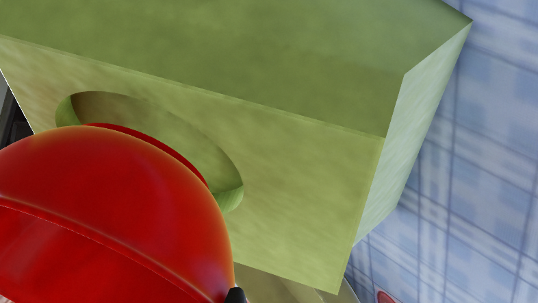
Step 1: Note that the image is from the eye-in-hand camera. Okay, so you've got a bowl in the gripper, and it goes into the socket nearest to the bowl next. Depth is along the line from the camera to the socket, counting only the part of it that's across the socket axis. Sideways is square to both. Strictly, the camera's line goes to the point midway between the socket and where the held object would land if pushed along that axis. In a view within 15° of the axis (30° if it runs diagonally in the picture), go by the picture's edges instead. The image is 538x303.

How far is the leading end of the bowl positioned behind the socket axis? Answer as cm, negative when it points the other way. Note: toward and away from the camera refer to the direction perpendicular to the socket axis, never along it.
-1.71
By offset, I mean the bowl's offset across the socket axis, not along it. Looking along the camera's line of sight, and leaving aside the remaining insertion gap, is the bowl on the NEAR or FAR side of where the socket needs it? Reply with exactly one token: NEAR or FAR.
NEAR
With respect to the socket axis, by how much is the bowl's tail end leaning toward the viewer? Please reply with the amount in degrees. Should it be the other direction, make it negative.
+1
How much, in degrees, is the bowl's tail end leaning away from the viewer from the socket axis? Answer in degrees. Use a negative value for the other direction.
-1
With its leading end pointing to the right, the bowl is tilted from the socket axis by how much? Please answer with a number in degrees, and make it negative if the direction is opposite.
0
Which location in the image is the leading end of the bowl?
[138, 172]
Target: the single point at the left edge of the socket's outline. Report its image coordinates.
[55, 112]
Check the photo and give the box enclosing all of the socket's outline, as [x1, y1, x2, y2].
[55, 91, 243, 216]
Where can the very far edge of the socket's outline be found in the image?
[129, 195]
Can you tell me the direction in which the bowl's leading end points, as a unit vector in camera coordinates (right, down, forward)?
[0.33, -0.81, 0.49]
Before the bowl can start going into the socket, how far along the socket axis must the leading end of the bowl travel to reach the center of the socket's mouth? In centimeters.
1.45 cm
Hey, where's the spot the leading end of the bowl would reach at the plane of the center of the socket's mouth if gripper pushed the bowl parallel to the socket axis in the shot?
[155, 140]
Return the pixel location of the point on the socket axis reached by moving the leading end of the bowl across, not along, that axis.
[132, 190]
